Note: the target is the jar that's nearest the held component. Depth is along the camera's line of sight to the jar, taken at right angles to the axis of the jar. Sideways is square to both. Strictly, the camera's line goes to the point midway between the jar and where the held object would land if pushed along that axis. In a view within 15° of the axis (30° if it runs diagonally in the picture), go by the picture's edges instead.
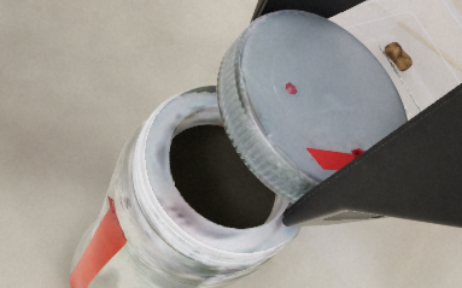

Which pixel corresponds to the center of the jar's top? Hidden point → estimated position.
(234, 164)
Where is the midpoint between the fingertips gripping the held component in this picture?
(286, 114)
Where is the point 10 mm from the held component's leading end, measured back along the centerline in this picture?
(330, 97)
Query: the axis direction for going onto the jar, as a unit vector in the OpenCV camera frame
[-0.36, 0.42, 0.83]
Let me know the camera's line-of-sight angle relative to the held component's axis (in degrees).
48 degrees
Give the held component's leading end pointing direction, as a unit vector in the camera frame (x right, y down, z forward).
[-0.47, 0.41, 0.78]
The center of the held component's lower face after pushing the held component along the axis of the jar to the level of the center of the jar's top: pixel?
(296, 125)
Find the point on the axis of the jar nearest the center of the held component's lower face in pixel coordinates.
(241, 155)
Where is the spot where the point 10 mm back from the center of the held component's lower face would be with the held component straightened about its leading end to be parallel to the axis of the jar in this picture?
(325, 97)
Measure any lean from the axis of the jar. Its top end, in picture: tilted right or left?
right
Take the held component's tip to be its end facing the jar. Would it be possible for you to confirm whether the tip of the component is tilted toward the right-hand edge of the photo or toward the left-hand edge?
It is tilted toward the left-hand edge.
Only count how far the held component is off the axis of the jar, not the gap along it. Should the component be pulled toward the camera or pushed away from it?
pulled
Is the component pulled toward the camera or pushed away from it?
pushed
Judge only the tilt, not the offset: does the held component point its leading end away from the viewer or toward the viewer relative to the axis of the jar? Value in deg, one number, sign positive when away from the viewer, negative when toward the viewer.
-6
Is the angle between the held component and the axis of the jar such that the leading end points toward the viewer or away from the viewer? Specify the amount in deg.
Toward, 6 degrees
